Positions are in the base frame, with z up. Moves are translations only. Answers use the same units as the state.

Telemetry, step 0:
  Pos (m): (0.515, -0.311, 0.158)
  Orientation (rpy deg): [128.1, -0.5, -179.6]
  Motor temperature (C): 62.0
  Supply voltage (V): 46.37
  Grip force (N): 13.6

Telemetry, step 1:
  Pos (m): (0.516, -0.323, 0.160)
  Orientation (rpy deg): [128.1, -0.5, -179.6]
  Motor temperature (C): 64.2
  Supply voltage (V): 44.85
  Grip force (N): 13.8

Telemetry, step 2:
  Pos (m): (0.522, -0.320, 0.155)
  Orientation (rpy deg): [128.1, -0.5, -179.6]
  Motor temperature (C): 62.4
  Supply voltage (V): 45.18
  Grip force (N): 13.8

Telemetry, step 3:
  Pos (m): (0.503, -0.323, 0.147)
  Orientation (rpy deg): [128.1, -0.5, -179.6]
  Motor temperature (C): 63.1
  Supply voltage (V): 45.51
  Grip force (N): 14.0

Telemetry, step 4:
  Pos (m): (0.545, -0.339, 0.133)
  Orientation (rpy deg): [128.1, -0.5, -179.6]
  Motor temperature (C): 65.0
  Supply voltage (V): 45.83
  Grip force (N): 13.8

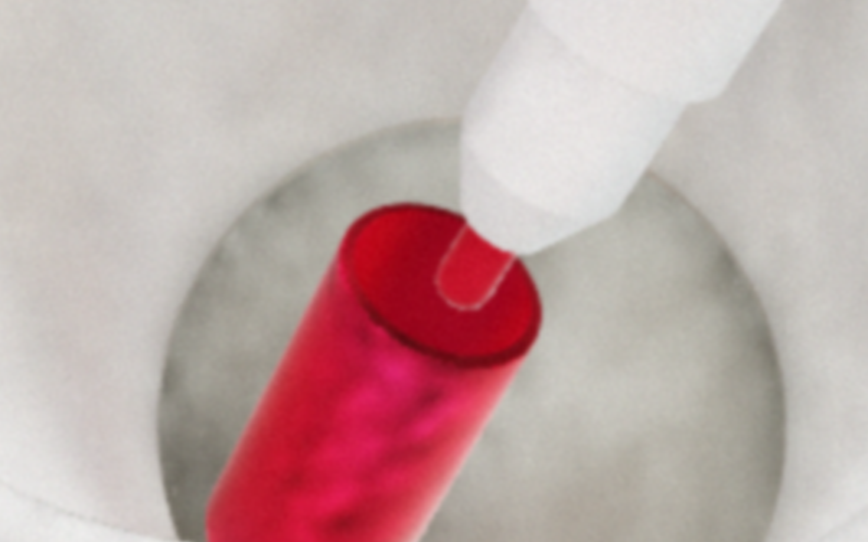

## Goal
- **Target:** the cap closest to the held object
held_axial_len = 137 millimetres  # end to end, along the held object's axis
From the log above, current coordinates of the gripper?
(0.545, -0.339, 0.133)
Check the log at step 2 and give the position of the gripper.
(0.522, -0.320, 0.155)
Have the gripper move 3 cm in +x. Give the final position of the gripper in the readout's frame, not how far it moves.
(0.575, -0.339, 0.133)
